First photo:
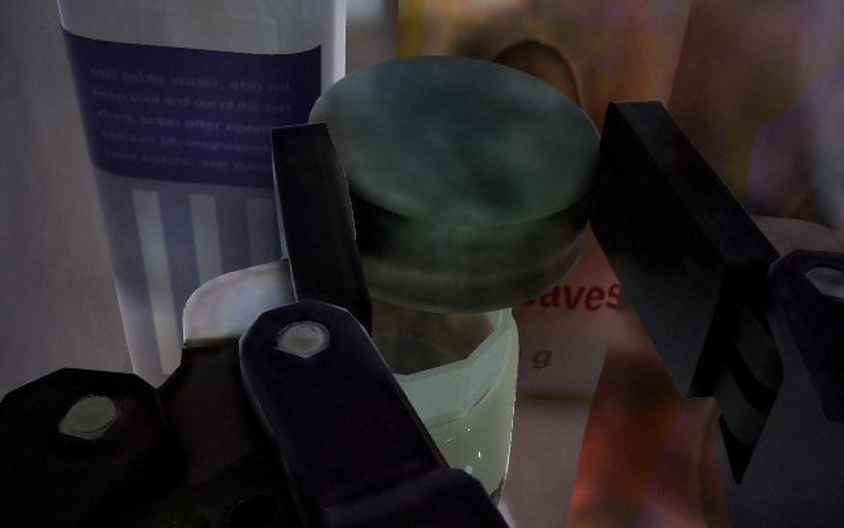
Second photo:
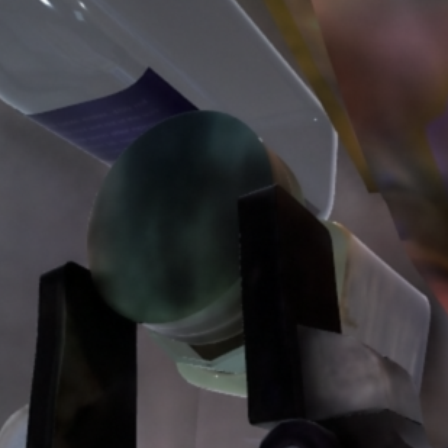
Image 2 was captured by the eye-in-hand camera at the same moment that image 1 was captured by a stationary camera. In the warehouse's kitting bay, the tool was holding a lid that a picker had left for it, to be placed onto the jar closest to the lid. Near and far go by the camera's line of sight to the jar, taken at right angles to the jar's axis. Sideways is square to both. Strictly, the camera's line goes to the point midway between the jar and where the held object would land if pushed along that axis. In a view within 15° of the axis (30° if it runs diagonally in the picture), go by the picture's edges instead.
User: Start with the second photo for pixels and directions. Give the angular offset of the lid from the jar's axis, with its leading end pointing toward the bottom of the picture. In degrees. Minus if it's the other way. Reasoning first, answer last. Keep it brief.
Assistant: Leading end at (211, 240)
10 mm back along its center line: (185, 223)
If it were straight, that would be at (184, 225)
The difference has a component of 3.0 px toward the top of the picture
At about 5.01 px/mm, that's 3.0 / 5.01 = 0.6 mm
Its tail end leans asin(0.6 / 10) = 3° that way, so its leading end points toward the bottom of the picture
Answer: 3
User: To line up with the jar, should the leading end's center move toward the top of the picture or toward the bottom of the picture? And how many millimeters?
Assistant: Down, 8.7 mm
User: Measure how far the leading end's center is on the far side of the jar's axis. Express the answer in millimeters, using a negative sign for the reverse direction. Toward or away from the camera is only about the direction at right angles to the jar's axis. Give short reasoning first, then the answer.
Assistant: The second photo: leading end at (211, 240), jar at (207, 282)
The first photo: leading end at (443, 213), jar at (393, 285)
Let g be the gap along the axis, d the offset away from the second photo's camera, and s the offset downward in the second photo
s ≈ -8.7 mm
In the second photo it looks 2.8 mm out along the axis: 0.6 g + 0.8 d + 0.04 s = 2.8
In the first photo it looks 7.1 mm across the axis (right is positive): -0.91 d - 0.42 s = 7.1
Solving: g = 10.3 mm, d = -3.8 mm
Answer: -3.8
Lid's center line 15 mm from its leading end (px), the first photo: (454, 132)
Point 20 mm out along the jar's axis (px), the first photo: (400, 188)
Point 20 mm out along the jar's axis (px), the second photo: (153, 259)
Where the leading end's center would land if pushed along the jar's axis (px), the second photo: (236, 253)
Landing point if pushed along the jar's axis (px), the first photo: (438, 261)
